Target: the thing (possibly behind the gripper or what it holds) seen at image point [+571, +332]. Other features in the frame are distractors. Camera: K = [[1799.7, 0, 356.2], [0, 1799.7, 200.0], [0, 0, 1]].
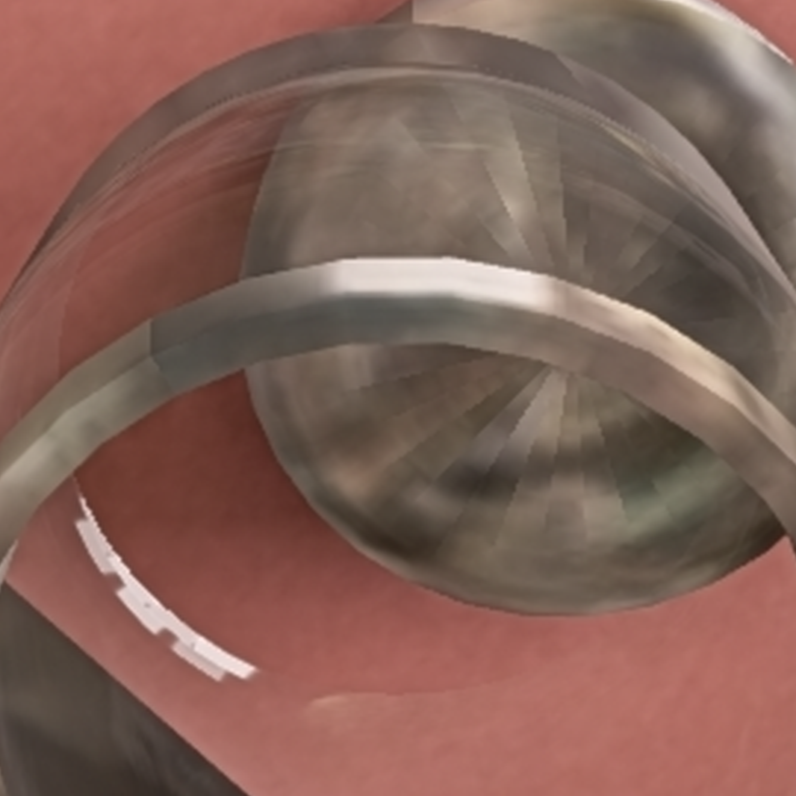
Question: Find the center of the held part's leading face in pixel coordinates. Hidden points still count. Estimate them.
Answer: [398, 393]
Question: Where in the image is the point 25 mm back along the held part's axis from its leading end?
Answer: [400, 504]
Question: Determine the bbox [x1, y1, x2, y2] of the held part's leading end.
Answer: [42, 42, 759, 707]
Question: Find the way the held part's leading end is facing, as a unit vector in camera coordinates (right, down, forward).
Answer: [0.02, -0.28, 0.96]
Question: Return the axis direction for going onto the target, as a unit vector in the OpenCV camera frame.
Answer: [0.02, -0.26, 0.97]
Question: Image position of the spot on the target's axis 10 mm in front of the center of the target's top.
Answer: [580, 366]
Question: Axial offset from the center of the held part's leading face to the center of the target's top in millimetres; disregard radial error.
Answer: 7.1 mm
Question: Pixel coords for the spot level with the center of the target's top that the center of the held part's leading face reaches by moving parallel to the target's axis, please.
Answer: [398, 368]
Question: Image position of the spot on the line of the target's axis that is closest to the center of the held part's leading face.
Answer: [577, 356]
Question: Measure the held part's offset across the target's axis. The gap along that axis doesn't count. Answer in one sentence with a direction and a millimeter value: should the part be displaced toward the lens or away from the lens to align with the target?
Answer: It should be displaced 1.5 mm toward the lens.
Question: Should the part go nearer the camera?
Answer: Yes
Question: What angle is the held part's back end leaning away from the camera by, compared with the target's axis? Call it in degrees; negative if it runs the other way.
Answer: 1.4
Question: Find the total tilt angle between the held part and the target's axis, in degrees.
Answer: 1.4
